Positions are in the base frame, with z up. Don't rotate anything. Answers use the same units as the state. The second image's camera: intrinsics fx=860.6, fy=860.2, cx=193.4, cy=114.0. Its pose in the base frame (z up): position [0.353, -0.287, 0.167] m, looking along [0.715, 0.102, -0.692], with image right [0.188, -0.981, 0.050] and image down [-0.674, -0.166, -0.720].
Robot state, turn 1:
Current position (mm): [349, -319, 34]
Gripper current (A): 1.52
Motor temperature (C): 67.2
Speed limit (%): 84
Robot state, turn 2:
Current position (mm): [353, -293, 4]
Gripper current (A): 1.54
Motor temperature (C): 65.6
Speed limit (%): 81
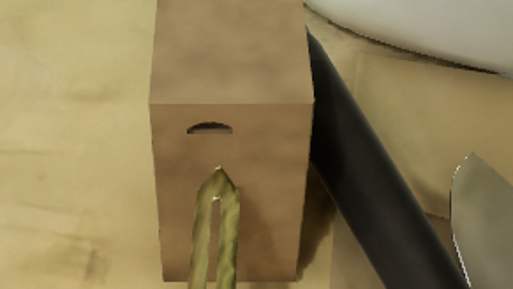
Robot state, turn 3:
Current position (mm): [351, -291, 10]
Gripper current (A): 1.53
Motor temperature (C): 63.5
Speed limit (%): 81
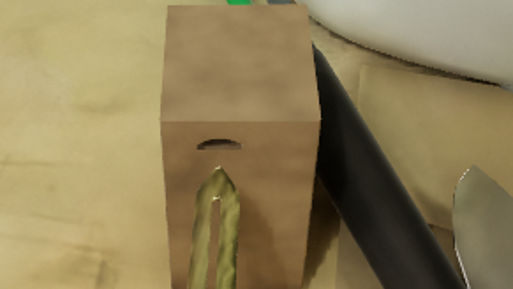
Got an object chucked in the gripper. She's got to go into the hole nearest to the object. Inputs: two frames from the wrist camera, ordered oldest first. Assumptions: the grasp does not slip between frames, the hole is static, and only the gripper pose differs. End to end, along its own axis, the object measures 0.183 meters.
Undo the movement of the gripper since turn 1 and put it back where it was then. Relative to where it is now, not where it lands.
[-2, -28, 24]
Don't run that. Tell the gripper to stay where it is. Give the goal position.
[351, -291, 10]
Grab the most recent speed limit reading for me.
81%
